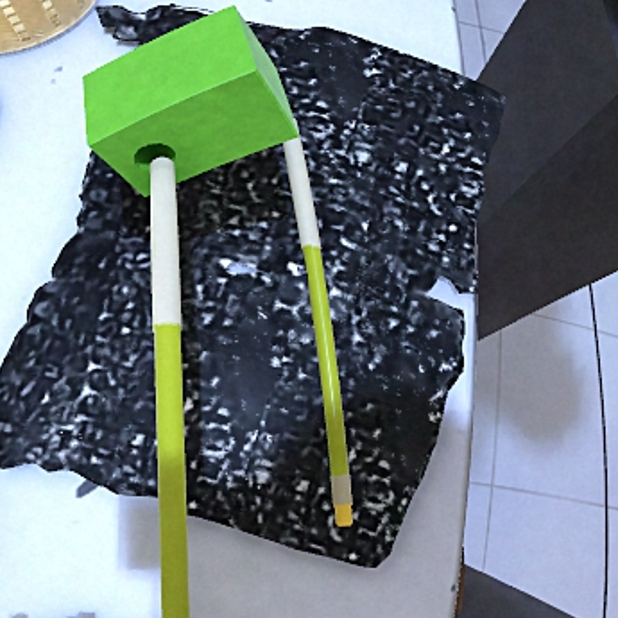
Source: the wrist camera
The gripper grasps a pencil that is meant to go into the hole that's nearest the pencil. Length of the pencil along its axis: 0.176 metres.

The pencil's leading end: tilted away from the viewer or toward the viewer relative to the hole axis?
toward
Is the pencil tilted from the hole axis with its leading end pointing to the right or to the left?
right
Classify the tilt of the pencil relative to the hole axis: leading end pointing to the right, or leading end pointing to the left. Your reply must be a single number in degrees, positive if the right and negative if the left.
5
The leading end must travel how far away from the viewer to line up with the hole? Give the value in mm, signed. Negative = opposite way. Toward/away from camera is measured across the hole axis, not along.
-0.2
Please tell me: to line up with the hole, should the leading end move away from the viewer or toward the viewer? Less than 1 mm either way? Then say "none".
none
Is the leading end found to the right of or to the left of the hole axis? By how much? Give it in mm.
2.0 mm right
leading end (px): [162, 162]
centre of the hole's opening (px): [154, 157]
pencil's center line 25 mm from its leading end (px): [163, 220]
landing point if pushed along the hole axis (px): [161, 157]
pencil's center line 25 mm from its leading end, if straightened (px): [170, 218]
